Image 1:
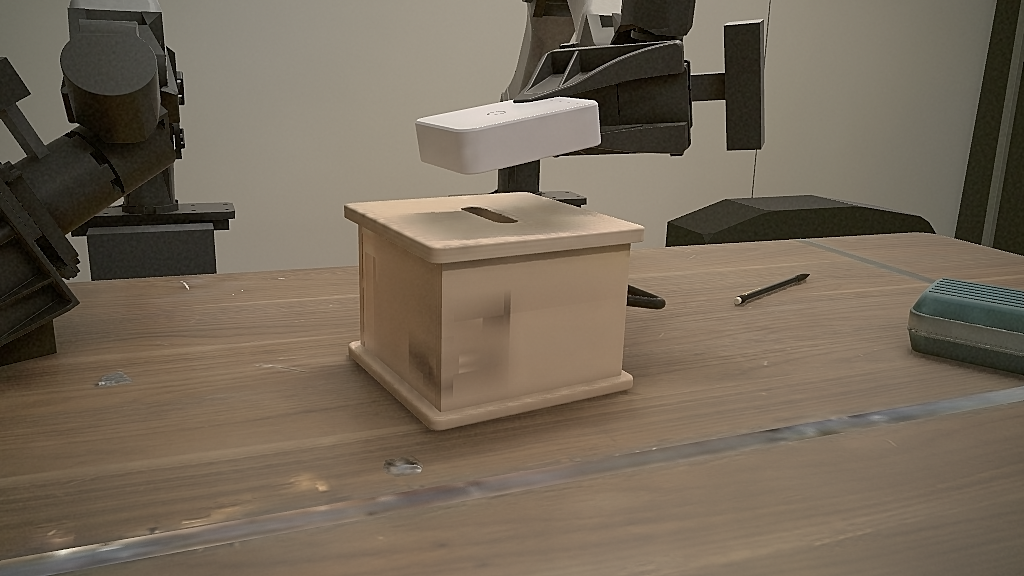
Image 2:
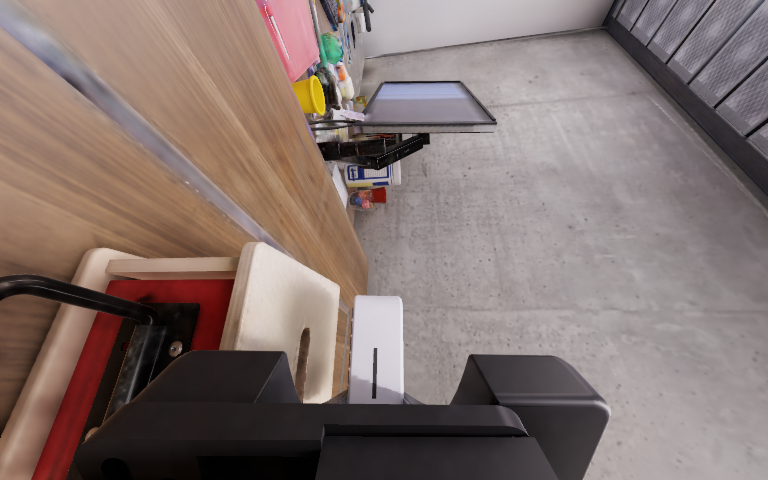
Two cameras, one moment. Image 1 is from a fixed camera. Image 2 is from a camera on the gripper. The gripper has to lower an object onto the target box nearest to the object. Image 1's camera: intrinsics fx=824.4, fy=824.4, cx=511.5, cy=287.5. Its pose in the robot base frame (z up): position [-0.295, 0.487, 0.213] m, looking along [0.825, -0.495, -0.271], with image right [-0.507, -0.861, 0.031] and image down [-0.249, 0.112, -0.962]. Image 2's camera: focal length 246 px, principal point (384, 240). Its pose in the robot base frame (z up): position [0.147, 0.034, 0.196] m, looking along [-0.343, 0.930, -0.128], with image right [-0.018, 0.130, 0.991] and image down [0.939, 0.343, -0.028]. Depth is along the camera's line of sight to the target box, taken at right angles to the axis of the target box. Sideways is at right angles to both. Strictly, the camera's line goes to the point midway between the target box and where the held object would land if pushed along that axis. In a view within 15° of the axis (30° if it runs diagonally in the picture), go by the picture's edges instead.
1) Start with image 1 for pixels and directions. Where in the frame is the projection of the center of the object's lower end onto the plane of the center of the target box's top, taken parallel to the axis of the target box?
(508, 216)
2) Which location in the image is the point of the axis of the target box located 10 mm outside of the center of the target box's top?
(488, 199)
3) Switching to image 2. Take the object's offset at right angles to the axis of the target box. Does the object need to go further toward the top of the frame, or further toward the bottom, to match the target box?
Further toward the bottom
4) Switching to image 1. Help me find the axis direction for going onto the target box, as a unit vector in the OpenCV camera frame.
[-0.03, 0.96, 0.27]
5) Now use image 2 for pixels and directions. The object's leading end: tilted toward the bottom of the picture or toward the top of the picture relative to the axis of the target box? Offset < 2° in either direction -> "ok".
ok
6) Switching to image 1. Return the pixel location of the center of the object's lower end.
(509, 153)
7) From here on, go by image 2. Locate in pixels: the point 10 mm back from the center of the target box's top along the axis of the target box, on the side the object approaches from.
(315, 371)
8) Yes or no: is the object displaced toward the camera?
Yes
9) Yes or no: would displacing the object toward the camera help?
No
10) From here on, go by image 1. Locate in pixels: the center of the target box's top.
(488, 214)
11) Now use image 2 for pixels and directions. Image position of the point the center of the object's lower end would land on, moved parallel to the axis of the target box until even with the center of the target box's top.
(297, 359)
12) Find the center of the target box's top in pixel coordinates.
(301, 371)
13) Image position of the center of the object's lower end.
(354, 361)
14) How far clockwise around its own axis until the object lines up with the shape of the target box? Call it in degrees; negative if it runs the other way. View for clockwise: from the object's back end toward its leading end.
-0.7
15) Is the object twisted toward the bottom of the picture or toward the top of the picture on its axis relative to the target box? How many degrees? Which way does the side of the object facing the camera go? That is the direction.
Up, 0.7°
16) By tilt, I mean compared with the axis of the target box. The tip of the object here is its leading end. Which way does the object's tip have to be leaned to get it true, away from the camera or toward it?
Away
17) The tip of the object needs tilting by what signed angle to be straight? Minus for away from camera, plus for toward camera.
-9.7°
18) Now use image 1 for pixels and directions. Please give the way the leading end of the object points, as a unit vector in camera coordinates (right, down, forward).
[0.12, 0.93, 0.35]
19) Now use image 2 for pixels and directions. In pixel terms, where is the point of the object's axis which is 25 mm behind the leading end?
(391, 361)
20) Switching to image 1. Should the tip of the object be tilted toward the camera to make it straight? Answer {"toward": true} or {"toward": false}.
{"toward": true}
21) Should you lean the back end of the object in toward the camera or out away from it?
away
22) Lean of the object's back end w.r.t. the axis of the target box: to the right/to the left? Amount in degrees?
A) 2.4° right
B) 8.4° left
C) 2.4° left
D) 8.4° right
B
